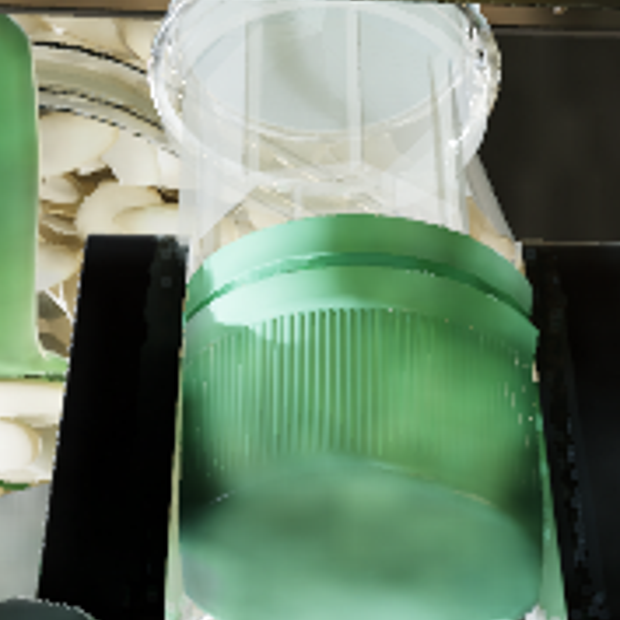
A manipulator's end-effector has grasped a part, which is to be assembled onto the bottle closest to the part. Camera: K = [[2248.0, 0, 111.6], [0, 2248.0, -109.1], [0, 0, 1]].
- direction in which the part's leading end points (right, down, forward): [0.06, -0.71, 0.70]
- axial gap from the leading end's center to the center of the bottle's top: 3.2 mm
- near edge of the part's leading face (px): [355, 210]
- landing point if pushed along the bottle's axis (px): [356, 282]
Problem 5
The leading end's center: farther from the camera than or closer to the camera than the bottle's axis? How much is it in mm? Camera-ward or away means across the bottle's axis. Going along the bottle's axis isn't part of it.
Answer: 2.4 mm farther
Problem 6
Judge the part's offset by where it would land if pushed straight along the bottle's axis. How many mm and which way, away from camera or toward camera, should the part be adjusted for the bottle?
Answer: 2.4 mm toward the camera.
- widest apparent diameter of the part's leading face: 362 px
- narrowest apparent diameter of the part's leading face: 203 px
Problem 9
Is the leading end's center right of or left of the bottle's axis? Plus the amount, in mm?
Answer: 2.1 mm right
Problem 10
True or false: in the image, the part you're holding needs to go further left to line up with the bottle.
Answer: True
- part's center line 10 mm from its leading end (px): [359, 448]
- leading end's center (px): [357, 319]
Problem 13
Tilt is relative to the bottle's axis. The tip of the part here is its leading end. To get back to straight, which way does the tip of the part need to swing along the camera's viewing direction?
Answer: Away from the camera
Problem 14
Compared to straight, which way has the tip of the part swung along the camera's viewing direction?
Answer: Toward the camera
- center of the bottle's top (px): [325, 261]
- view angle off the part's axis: 56°
